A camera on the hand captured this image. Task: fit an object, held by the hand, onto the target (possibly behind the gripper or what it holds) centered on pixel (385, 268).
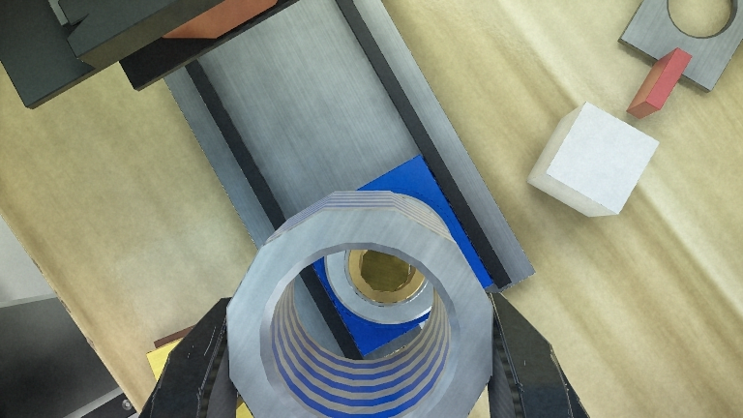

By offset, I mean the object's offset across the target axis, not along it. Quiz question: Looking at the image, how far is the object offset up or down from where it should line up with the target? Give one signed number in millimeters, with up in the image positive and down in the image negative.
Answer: -5.0 mm
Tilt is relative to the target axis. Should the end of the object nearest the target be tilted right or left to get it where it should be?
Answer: right
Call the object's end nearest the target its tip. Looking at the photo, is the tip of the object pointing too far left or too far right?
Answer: It's pointing too far left.
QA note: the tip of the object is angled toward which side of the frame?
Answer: Left
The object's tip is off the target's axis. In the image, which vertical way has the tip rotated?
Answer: Up
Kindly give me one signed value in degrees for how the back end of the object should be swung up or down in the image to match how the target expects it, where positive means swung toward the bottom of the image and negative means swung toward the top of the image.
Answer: -7°
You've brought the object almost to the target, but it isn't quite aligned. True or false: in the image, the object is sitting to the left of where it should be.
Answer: True
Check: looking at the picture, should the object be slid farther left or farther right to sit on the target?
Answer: Farther right
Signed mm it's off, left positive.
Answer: 4.9 mm
